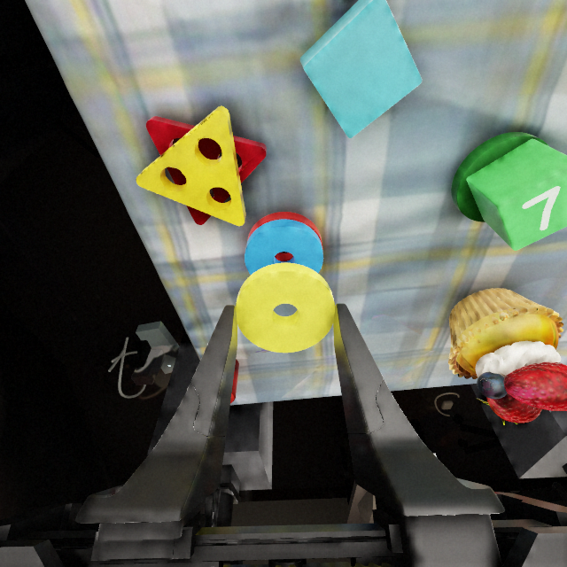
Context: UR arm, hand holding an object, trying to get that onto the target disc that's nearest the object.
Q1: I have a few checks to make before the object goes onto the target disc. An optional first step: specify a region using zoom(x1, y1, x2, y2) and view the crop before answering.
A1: zoom(210, 100, 450, 340)
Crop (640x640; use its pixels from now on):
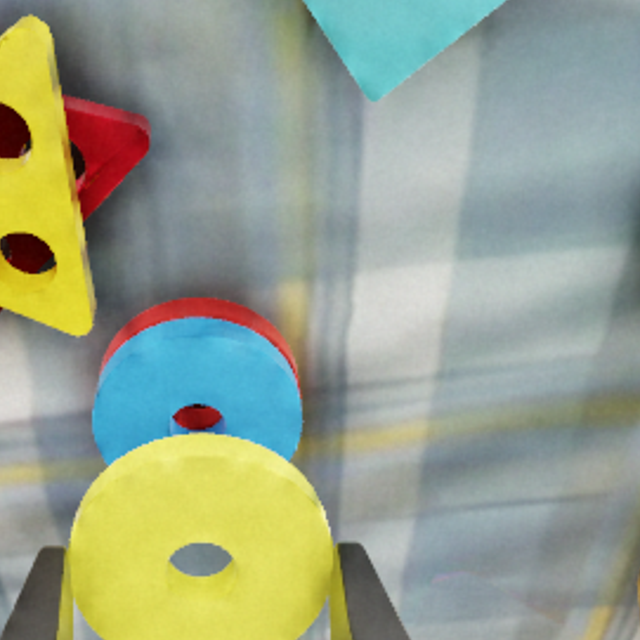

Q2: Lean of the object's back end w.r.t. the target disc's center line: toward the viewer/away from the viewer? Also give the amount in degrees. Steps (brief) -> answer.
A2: If it were straight, the object would be seen about 44° from end-on
It's seen about 34° from end-on
Its back end leans 44 - 34 = 10° toward the viewer, so its leading end points away from the viewer
Answer: 10° toward

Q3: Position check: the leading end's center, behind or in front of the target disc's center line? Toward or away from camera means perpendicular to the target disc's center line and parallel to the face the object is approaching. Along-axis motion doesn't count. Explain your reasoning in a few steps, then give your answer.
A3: Leading end at (200,547), target disc at (197,428)
Gap along the axis ≈ 38.3 mm
Pushed straight on, it lands at (197,417)
Its miss has a component of 11.3 px toward the viewer
Scale that way ≈ 3.9 px/mm
Offset = 11.3 / 3.9 = 2.9 mm
Answer: In front

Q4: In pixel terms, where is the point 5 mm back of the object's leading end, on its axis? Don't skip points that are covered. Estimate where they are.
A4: (200,563)

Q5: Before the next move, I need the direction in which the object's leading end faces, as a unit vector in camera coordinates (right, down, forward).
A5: [-0.01, -0.50, 0.87]

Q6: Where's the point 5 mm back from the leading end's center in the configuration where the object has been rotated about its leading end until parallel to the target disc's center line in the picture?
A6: (200,568)
